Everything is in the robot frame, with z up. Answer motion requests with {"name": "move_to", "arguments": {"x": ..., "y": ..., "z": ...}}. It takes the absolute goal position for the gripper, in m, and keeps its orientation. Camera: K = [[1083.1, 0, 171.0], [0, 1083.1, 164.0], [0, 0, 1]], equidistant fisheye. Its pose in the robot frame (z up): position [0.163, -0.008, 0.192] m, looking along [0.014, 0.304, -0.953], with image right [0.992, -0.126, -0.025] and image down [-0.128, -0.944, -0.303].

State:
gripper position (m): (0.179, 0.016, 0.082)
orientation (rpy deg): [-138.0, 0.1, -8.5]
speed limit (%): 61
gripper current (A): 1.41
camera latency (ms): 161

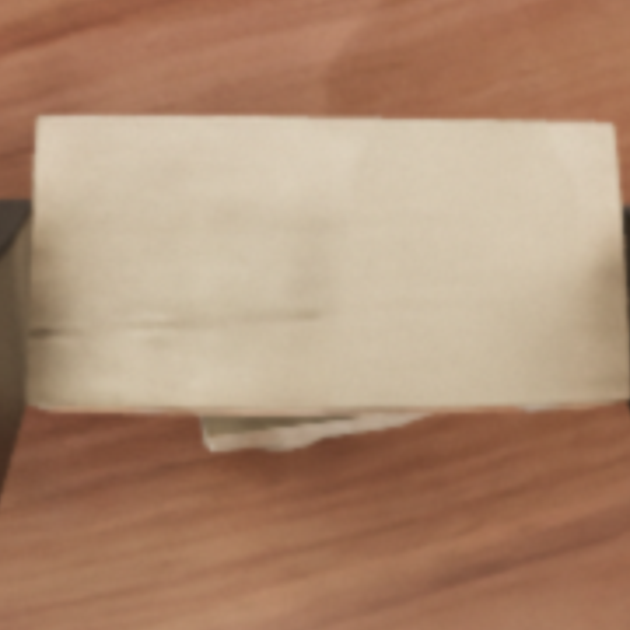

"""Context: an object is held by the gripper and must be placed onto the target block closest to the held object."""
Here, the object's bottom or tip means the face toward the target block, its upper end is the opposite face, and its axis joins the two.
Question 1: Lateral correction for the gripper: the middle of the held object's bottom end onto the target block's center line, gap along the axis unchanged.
{"name": "move_to", "arguments": {"x": 0.179, "y": 0.015, "z": 0.082}}
